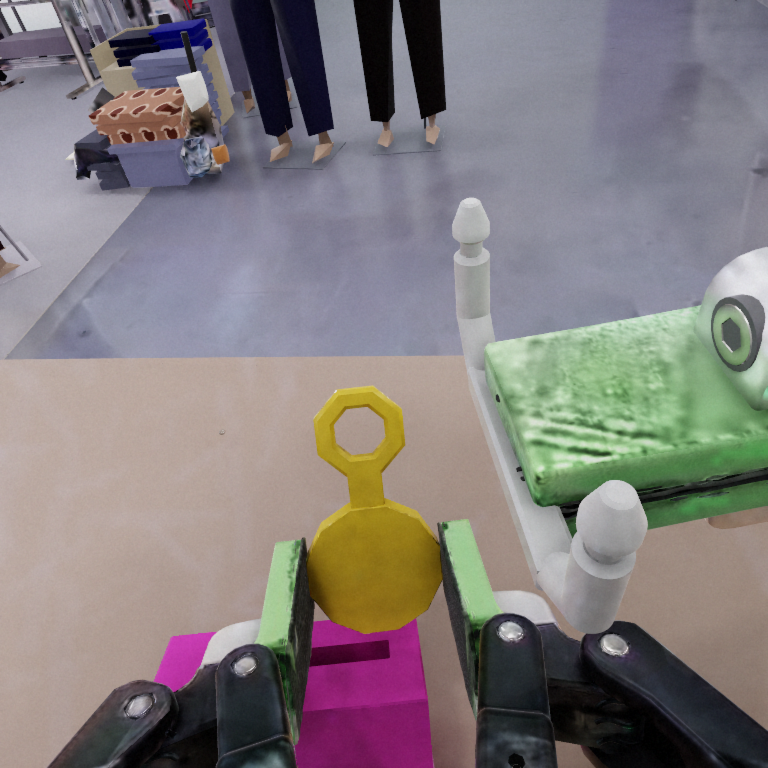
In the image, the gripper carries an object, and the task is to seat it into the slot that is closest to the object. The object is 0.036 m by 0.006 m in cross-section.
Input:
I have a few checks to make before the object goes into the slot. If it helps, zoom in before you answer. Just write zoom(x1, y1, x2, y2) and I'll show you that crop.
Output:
zoom(200, 300, 630, 730)
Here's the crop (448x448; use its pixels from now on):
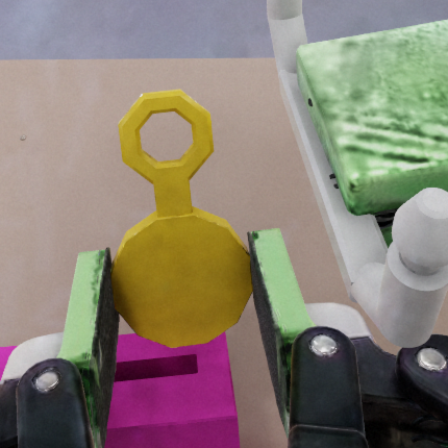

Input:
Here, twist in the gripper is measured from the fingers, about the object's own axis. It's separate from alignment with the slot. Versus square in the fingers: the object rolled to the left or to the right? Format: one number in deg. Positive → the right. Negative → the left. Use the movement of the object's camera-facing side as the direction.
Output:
1

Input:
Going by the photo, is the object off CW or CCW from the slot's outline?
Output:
It's off 2° CCW.

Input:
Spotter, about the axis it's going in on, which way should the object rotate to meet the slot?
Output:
Clockwise

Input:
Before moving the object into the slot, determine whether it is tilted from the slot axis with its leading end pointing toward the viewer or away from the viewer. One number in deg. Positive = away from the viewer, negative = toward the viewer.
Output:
-10

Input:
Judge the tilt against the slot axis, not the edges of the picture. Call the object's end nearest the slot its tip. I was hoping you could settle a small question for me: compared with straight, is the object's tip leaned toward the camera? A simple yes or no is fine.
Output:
Yes
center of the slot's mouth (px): (129, 370)
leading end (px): (188, 339)
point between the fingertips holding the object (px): (181, 272)
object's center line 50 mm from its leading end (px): (168, 159)
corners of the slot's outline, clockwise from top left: (63, 367), (196, 353), (198, 373), (59, 387)
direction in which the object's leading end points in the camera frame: [0.10, 0.98, 0.17]
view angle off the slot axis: 45°
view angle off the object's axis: 57°
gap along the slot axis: 7.9 mm
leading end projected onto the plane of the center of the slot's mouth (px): (191, 362)
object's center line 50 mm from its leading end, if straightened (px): (171, 173)
